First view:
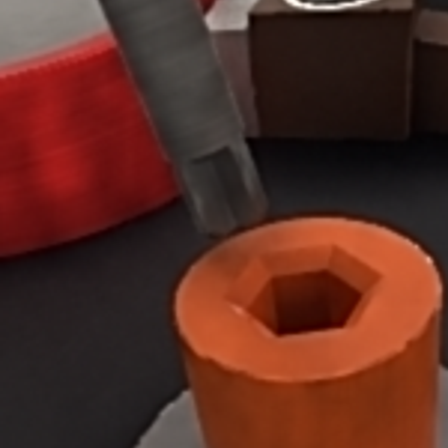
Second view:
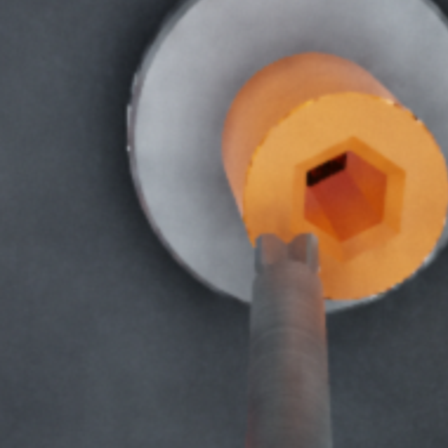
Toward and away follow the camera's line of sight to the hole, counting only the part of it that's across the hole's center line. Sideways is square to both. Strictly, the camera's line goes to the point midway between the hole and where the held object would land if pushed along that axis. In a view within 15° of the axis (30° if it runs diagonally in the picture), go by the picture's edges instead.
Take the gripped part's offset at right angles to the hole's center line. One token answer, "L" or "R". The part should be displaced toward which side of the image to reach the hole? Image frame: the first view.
R

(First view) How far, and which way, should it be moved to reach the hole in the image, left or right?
6 mm right

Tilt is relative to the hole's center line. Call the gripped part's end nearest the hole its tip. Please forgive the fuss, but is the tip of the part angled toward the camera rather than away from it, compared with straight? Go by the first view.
Yes

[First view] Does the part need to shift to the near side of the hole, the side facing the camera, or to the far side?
near

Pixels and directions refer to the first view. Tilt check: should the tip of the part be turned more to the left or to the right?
left
